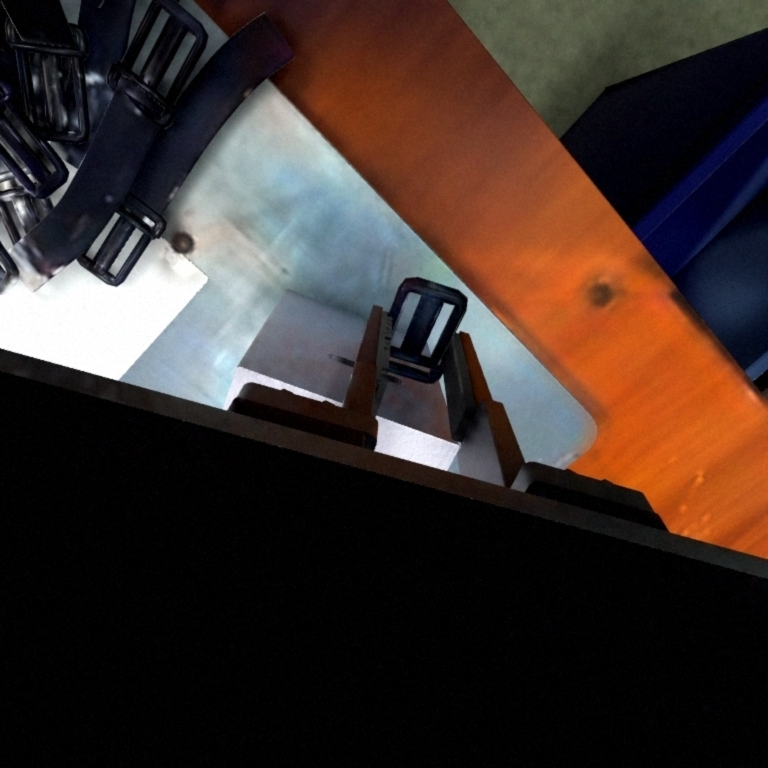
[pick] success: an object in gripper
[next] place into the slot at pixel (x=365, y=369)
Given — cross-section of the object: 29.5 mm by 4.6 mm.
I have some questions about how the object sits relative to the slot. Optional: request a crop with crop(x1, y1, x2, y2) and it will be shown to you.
crop(290, 260, 490, 460)
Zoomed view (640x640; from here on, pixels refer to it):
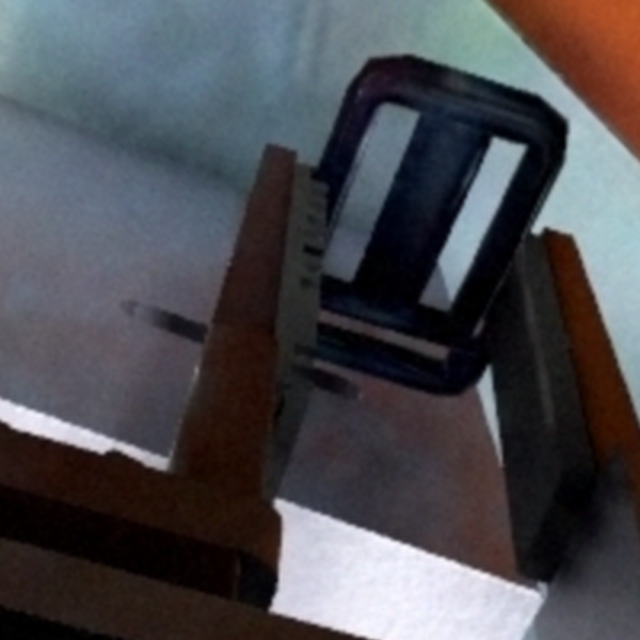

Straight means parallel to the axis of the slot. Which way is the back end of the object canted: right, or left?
It's canted left.

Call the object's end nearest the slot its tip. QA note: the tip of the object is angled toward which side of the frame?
Right

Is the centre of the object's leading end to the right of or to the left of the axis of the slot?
right

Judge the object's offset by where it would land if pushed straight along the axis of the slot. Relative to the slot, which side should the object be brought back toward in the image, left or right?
Left

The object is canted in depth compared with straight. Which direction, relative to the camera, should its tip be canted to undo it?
Toward the camera

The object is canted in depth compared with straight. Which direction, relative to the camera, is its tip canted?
Away from the camera

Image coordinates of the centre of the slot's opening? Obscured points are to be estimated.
[243, 349]

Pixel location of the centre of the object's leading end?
[352, 366]

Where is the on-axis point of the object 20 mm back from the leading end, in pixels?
[403, 247]

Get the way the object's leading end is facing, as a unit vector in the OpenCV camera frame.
[-0.26, 0.65, 0.71]

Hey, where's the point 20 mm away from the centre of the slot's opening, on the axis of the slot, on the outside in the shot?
[306, 201]

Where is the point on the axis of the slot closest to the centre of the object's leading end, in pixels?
[254, 323]

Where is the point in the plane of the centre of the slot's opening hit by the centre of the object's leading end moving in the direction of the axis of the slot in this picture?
[340, 391]
